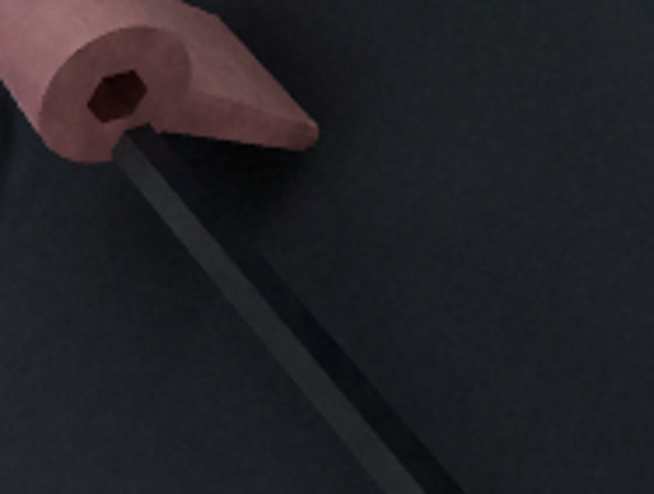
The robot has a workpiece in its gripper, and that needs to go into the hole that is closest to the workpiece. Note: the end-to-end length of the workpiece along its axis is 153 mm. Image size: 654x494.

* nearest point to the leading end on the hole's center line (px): x=137, y=123
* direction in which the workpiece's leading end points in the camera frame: [-0.56, -0.65, 0.51]
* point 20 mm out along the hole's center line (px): x=218, y=230
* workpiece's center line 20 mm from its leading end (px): x=245, y=279
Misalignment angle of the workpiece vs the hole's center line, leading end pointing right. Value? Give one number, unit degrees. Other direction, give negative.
-2
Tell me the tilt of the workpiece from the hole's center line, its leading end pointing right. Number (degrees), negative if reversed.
-2
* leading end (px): x=135, y=145
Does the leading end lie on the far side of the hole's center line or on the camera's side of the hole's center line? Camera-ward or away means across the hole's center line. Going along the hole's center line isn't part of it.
far side
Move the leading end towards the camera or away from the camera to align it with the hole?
towards
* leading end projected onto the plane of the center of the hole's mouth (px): x=115, y=119
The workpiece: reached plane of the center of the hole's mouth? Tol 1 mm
no
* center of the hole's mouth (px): x=117, y=96
